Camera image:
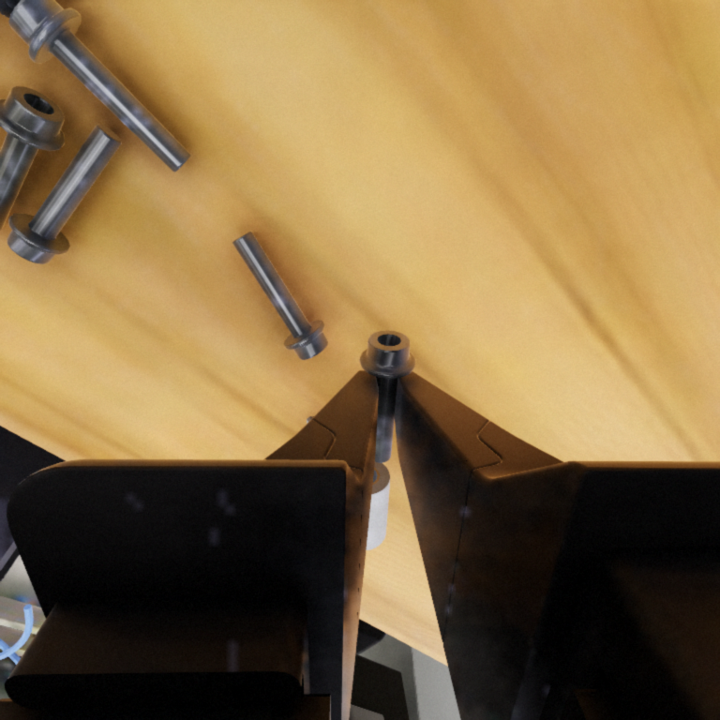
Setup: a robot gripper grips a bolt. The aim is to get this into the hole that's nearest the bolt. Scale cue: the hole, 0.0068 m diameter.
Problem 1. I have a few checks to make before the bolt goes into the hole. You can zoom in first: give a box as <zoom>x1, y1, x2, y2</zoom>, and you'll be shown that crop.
<zoom>280, 360, 490, 570</zoom>
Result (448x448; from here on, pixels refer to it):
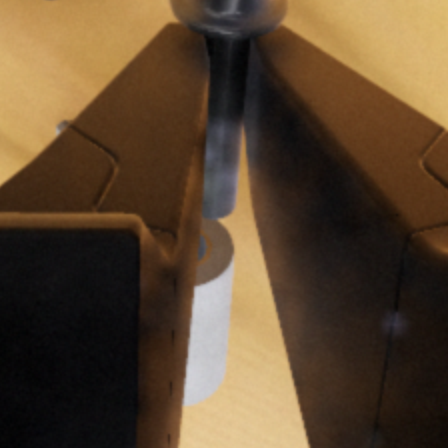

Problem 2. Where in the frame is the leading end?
(213, 204)

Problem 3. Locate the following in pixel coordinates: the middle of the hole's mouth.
(181, 246)

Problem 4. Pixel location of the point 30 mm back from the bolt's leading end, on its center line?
(228, 7)

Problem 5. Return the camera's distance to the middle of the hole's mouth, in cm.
13.2 cm

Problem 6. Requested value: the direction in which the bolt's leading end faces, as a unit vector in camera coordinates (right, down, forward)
[-0.03, 0.84, 0.54]

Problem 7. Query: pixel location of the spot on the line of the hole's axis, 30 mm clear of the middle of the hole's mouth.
(187, 67)

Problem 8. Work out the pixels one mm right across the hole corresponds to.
7.4

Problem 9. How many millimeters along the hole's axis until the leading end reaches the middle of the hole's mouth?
10.1 mm

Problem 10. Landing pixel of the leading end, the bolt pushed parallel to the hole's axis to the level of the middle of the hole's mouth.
(209, 259)

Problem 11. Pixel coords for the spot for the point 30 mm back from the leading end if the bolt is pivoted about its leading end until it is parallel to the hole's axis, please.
(224, 6)

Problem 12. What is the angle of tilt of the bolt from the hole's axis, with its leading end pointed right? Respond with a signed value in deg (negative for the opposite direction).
-0.8

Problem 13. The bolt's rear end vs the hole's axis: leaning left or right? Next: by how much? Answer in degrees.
right, 0.8°

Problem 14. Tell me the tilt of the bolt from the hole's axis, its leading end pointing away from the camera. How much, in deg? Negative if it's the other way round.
0.2

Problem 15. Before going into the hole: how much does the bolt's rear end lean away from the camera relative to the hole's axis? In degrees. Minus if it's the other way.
-0.2

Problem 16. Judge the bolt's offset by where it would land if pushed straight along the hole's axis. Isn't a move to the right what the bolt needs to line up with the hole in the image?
No

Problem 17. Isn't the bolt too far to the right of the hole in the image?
Yes

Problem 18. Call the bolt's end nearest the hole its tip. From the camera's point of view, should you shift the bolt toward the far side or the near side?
The far side

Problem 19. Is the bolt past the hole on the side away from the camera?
No
